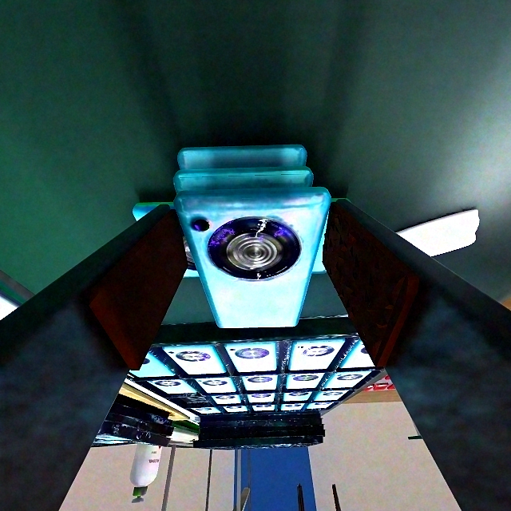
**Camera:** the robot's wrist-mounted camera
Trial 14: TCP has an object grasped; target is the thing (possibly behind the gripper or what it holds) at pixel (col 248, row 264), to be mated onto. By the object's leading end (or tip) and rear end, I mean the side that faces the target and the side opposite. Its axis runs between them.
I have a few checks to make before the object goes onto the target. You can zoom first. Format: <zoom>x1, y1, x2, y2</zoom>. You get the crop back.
<zoom>160, 50, 460, 350</zoom>
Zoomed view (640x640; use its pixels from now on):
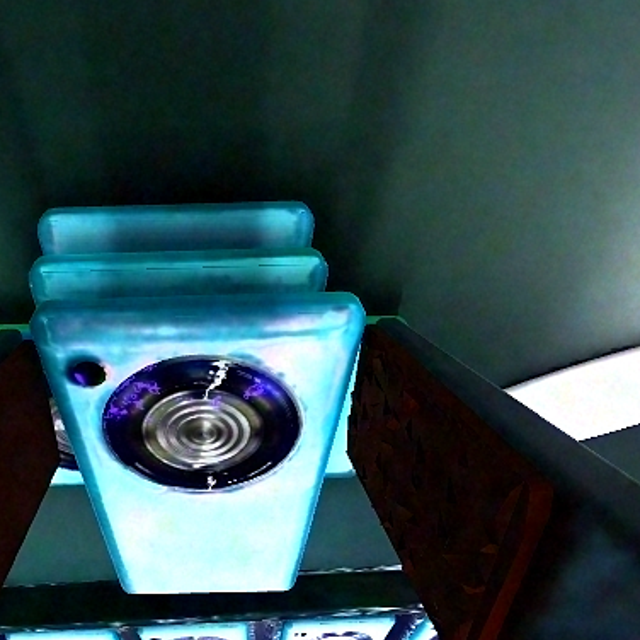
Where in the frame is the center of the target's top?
(189, 458)
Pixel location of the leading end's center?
(204, 480)
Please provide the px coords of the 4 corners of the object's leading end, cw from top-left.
(29, 296), (364, 287), (292, 573), (124, 577)
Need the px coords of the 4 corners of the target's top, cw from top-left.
(26, 278), (328, 269), (274, 551), (116, 556)
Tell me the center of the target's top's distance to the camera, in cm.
12.5 cm
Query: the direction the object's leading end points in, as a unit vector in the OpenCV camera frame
[-0.01, -0.75, 0.66]
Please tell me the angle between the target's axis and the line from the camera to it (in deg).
51
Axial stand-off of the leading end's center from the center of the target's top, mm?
7.5 mm
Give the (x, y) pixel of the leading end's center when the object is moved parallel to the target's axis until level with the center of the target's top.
(203, 457)
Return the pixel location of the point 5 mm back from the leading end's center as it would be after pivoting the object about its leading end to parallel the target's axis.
(204, 497)
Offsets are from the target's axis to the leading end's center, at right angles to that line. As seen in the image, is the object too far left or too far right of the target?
Too far right
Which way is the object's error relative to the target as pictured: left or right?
Right
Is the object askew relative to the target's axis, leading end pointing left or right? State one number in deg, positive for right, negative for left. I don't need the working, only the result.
1
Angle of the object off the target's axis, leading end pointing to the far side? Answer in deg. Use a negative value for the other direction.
0
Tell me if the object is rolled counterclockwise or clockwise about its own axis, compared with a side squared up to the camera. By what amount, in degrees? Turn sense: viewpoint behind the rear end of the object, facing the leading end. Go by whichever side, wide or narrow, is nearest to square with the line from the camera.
1° counterclockwise
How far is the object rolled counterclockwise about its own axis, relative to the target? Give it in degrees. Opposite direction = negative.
0
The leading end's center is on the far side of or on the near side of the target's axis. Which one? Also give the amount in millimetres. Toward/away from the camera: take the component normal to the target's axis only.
0.1 mm to the near side
